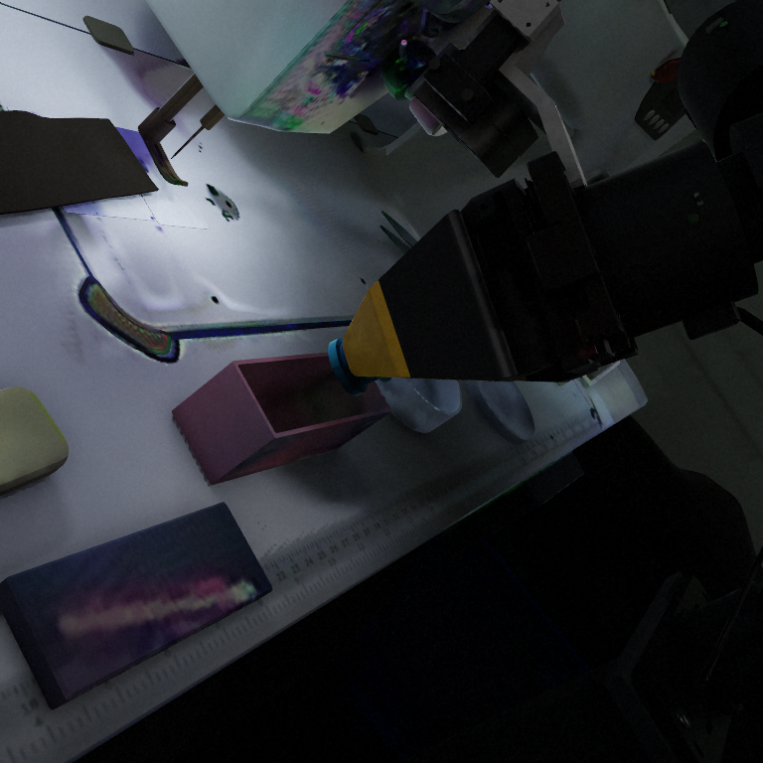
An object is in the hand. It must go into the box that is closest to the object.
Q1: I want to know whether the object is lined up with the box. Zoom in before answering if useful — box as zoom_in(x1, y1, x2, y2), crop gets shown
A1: zoom_in(220, 270, 460, 510)
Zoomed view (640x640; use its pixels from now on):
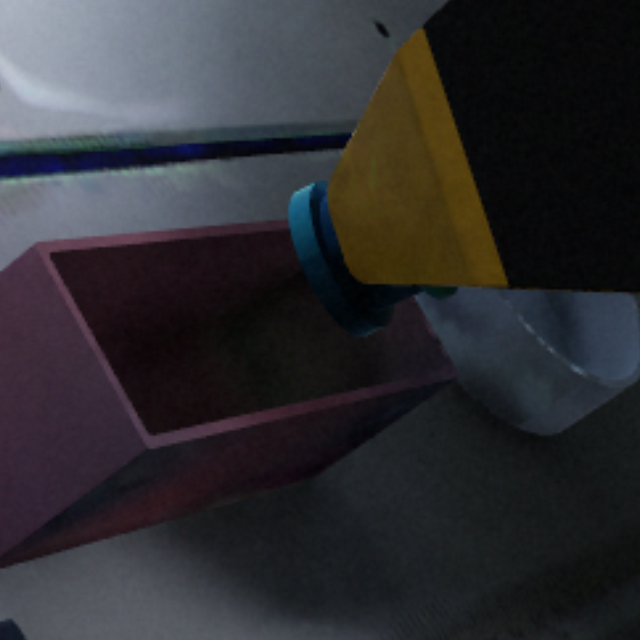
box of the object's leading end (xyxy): [288, 190, 373, 336]
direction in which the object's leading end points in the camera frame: [-0.86, 0.40, 0.33]
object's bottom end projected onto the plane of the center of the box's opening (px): (261, 316)
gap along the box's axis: 14.9 mm
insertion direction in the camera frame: [-0.73, 0.53, 0.42]
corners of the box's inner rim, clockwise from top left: (45, 251), (364, 220), (451, 369), (149, 437)
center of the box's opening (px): (269, 316)
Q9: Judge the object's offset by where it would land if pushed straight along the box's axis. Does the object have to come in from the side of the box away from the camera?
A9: No
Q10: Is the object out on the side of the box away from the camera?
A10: No
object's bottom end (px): (332, 263)
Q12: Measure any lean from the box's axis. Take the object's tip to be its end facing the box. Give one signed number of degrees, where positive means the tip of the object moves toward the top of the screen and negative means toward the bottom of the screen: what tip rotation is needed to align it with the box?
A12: -11
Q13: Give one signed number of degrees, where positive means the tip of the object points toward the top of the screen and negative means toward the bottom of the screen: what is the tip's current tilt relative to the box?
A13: 11
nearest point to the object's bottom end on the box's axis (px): (339, 263)
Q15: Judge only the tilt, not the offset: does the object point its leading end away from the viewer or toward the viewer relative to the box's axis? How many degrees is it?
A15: 5° toward
